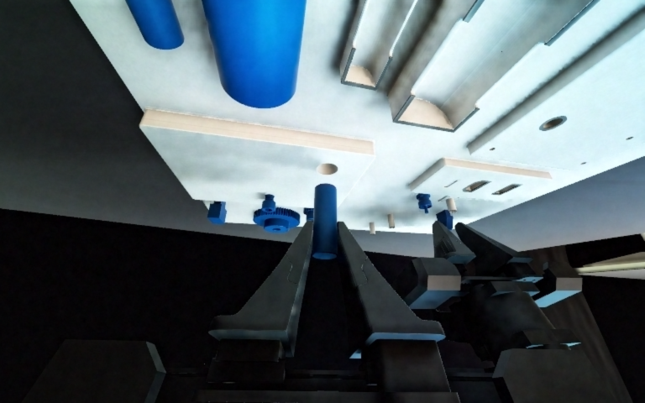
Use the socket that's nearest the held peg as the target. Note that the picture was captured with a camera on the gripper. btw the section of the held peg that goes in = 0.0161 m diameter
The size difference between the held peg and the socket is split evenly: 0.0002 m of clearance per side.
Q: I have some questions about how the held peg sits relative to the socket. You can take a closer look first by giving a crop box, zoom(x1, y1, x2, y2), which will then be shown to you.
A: zoom(280, 130, 420, 270)
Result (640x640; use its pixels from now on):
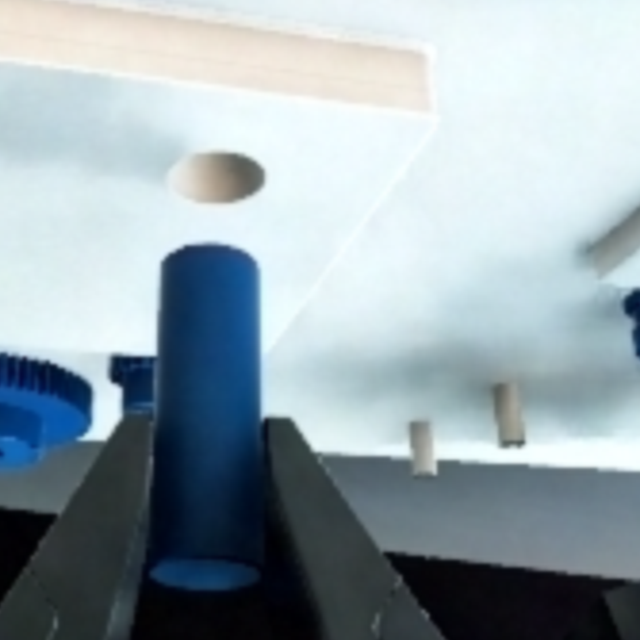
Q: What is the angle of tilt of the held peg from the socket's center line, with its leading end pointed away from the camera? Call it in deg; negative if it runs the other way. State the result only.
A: +5
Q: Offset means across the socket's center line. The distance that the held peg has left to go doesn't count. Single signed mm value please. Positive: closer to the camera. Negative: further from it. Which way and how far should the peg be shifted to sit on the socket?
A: -4.5
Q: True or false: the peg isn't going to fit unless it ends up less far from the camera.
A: False
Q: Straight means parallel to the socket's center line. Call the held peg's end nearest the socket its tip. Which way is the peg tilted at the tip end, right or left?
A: Right
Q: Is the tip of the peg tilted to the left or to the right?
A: The tip is tilted to the right.
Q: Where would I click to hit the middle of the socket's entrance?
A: (216, 179)
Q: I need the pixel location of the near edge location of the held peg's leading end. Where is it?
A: (208, 240)
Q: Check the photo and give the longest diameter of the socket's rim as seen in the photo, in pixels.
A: 97
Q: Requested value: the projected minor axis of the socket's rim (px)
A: 52
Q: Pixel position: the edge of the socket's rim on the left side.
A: (167, 181)
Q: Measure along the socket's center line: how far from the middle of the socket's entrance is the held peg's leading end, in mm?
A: 19.5 mm
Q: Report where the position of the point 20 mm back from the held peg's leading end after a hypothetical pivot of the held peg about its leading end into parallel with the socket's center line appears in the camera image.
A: (212, 385)
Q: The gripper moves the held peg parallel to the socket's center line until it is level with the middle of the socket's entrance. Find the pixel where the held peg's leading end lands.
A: (207, 165)
